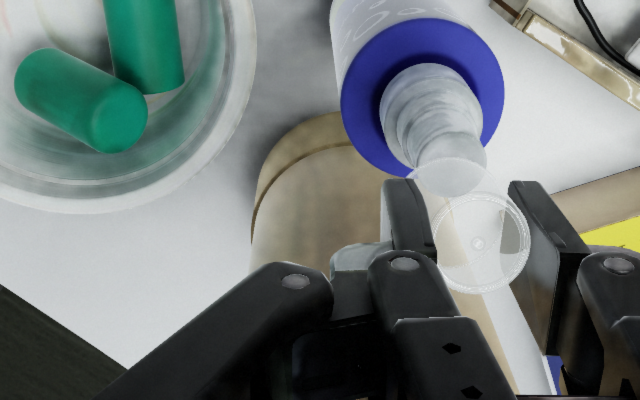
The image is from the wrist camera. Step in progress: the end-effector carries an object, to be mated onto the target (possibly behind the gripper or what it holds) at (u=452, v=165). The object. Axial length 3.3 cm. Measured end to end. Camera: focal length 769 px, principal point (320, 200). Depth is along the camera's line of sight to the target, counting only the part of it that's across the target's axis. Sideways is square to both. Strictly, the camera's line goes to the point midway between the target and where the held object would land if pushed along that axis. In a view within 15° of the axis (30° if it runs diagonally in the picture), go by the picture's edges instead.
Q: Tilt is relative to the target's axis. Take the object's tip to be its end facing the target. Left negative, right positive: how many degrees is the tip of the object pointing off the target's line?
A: -6°
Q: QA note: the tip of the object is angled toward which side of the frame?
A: Left
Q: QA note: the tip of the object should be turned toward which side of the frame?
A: Right
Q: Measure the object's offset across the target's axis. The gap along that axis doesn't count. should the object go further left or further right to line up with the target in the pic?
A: further right
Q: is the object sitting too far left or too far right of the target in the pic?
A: too far left
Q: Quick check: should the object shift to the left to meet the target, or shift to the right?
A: It should shift to the right.
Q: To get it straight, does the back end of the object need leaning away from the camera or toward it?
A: Away from the camera
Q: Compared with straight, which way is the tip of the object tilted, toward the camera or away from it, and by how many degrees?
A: Away from the camera, 14°
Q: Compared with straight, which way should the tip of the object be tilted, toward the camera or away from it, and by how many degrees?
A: Toward the camera, 14°
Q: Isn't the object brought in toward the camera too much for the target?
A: No
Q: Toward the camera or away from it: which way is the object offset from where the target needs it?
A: Away
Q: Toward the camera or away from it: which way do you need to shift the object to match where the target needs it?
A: Toward
